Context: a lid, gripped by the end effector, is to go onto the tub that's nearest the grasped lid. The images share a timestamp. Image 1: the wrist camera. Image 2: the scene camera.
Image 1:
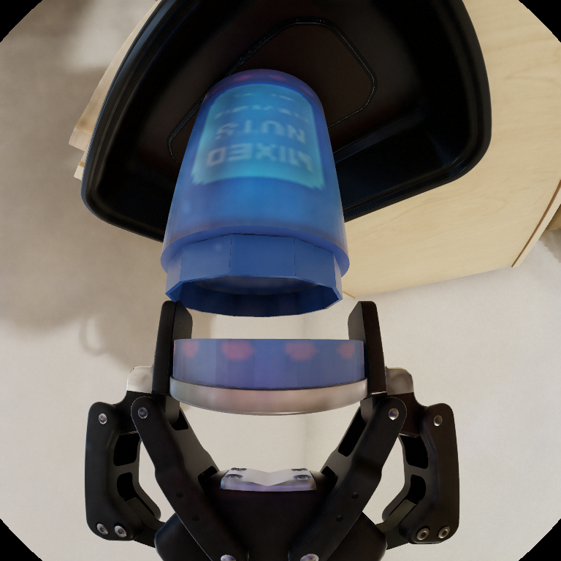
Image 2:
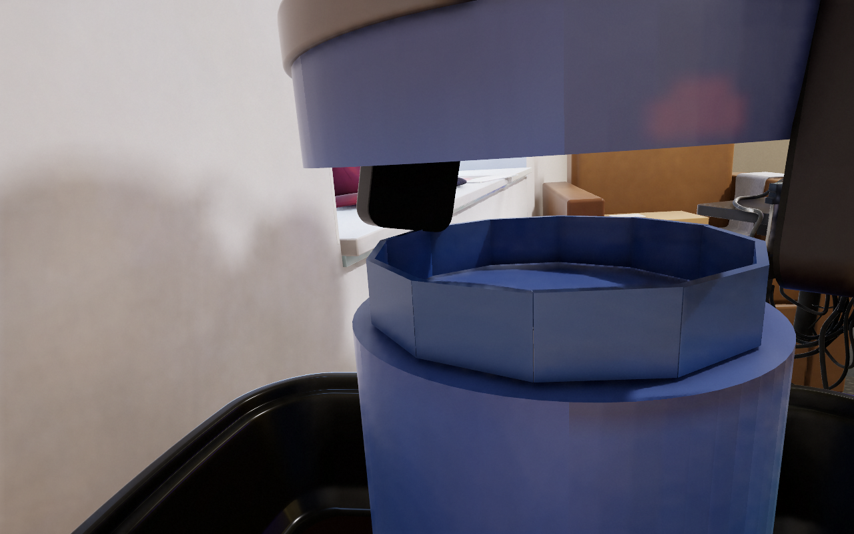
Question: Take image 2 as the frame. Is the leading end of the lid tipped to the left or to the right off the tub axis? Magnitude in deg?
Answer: right, 0.4°
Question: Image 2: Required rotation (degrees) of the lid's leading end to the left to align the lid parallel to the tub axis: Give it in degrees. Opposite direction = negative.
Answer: +0.4
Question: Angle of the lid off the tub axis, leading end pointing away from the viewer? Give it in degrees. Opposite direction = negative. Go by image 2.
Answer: -0.5
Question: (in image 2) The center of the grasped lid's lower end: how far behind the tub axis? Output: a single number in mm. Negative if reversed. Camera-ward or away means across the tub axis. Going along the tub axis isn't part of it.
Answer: -9.0
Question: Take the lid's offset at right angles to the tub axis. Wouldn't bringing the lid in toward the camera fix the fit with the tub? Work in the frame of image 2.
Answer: No
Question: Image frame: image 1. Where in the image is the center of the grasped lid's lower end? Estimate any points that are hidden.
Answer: (268, 345)
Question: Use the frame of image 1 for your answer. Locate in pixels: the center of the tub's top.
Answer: (254, 303)
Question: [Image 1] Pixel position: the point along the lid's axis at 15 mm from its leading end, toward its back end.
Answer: (268, 383)
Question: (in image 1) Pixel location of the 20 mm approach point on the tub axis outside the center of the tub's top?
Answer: (254, 356)
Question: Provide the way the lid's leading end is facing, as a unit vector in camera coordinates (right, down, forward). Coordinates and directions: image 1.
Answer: [0.00, -0.95, 0.30]
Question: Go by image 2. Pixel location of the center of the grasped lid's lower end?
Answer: (544, 152)
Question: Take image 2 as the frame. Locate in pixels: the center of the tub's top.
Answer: (550, 239)
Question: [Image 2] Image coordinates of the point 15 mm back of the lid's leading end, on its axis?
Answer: (542, 48)
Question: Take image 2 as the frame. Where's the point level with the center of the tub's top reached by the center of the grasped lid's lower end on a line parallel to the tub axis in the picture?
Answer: (544, 250)
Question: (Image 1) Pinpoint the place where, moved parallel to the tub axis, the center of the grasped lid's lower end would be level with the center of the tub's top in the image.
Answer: (268, 307)
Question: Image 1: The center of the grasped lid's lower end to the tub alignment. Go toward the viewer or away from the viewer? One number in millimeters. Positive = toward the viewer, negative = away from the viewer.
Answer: +7.1
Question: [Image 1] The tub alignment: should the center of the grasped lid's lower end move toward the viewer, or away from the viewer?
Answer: toward
